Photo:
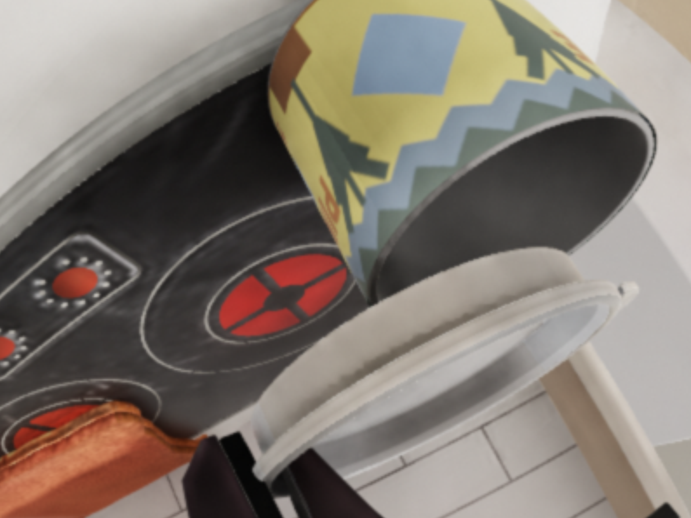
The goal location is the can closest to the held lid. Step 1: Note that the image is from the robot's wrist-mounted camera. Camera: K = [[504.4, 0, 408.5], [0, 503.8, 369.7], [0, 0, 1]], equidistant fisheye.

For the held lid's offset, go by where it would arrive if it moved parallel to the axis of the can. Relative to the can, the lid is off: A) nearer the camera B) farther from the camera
A
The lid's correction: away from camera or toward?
Away from the camera.
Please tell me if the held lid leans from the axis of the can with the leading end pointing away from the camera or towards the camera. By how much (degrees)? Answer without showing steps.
0°
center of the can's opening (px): [521, 231]
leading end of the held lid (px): [418, 356]
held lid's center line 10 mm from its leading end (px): [446, 410]
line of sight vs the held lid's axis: 75°
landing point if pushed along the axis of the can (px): [382, 290]
